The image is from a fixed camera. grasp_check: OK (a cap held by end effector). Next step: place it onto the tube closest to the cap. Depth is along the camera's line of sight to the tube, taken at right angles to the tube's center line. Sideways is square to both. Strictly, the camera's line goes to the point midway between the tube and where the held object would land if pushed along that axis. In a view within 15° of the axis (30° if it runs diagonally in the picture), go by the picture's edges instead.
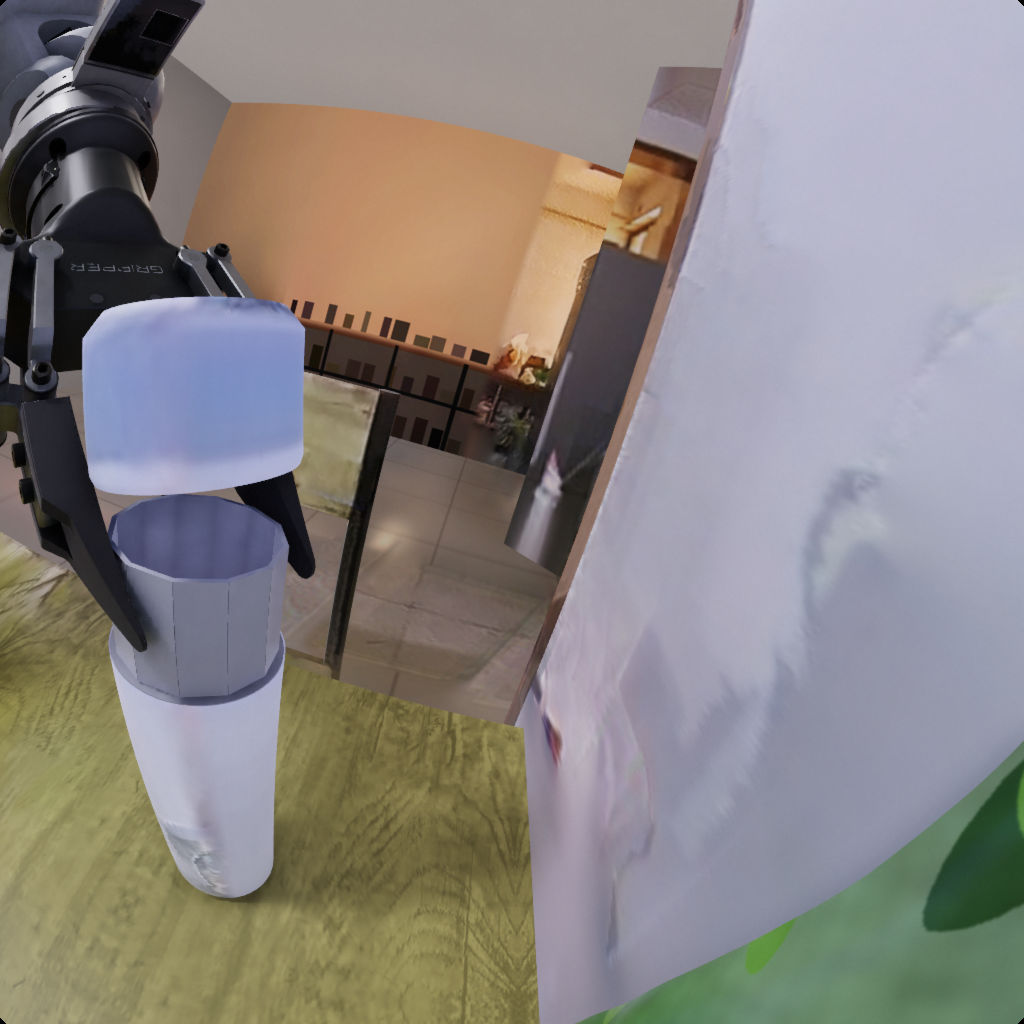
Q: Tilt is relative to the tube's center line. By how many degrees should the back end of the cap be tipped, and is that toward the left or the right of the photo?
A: 10°, toward the right.
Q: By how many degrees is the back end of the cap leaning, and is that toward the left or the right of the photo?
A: 10°, toward the left.
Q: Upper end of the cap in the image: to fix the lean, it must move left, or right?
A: right
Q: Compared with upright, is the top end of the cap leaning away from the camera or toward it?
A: away
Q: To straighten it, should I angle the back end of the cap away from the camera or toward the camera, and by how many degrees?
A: Toward the camera, 9 degrees
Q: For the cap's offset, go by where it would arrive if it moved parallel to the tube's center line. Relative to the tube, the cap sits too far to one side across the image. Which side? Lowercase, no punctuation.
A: left
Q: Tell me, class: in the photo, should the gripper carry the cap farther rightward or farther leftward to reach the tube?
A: It should carry it farther rightward.
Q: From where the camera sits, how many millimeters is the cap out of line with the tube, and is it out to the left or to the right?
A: 1.4 mm, to the left
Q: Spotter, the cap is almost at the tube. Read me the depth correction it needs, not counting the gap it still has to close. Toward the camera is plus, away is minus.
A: +1.7 mm
